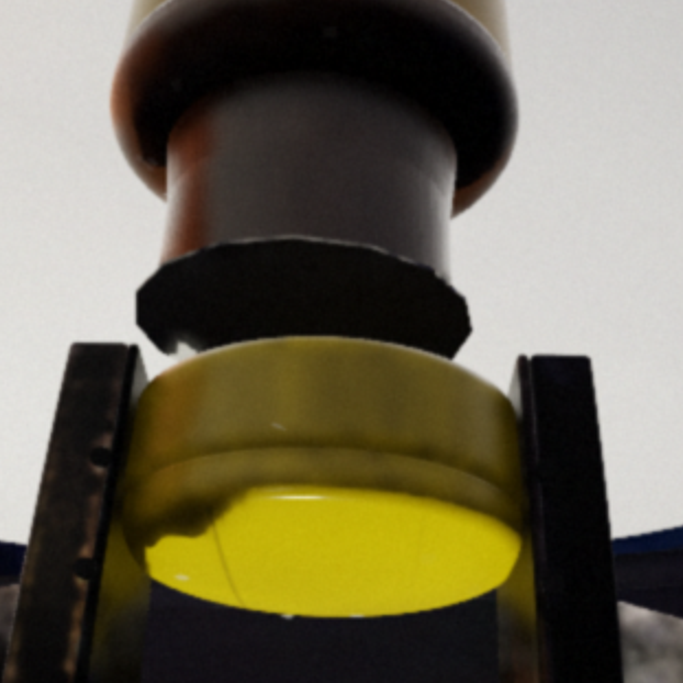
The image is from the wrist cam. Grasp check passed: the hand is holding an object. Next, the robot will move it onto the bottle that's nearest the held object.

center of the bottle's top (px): [302, 328]
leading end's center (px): [326, 434]
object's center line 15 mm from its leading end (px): [320, 573]
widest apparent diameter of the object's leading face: 383 px
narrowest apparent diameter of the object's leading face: 167 px
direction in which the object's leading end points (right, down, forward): [0.04, -0.86, 0.51]
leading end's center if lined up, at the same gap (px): [297, 432]
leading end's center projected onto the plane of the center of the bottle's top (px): [330, 330]

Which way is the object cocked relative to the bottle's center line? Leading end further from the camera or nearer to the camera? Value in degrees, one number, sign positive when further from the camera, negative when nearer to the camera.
5
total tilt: 5°
